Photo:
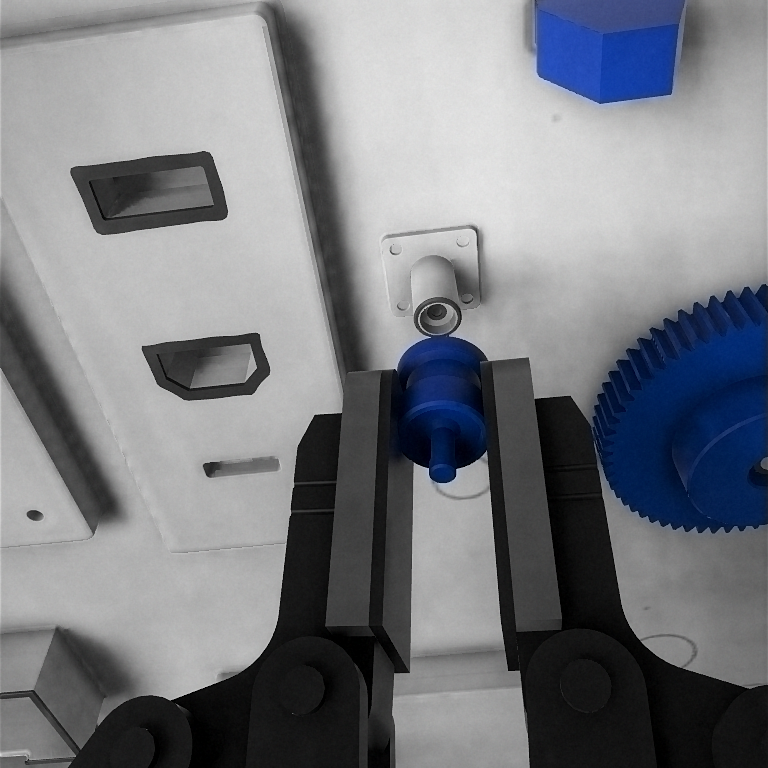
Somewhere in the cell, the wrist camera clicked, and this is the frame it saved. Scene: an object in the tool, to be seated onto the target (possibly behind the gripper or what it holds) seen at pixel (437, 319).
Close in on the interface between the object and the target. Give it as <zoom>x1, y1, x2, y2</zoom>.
<zoom>330, 230, 610, 510</zoom>
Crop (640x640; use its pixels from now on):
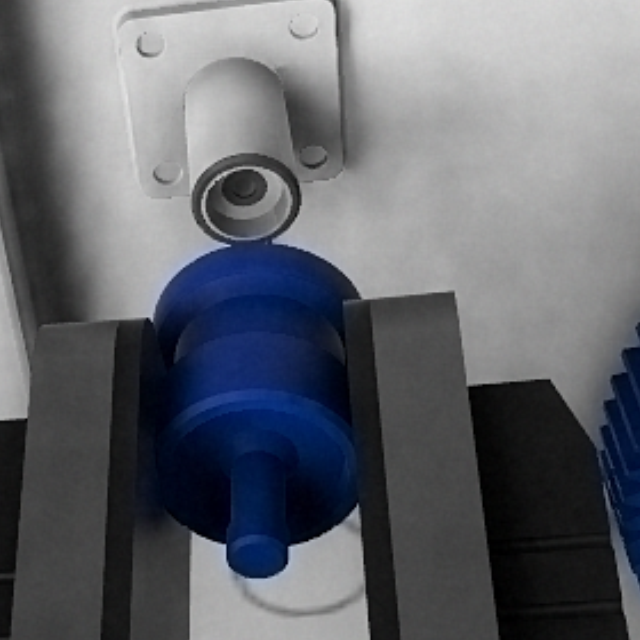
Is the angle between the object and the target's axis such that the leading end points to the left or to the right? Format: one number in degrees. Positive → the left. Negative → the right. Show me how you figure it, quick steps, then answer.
Leading end at (260, 325)
20 mm back along its center line: (257, 534)
If it were straight, that would be at (284, 534)
The difference has a component of 27.0 px to the left
At about 16.96 px/mm, that's 27.0 / 16.96 = 1.6 mm
Its tail end leans asin(1.6 / 20) = 5° that way, so its leading end points to the right
Final answer: -5
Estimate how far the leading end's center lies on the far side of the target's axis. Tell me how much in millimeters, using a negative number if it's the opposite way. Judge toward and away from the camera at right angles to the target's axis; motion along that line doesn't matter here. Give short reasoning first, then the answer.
Leading end at (260, 325), target at (246, 204)
Gap along the axis ≈ 17.0 mm
Pushed straight on, it lands at (243, 186)
Its miss has a component of 18.0 px nearer to the camera
Scale that way ≈ 10.96 px/mm
Offset = 18.0 / 10.96 = 1.6 mm
Final answer: -1.6
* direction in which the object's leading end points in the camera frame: [0.07, -0.63, 0.77]
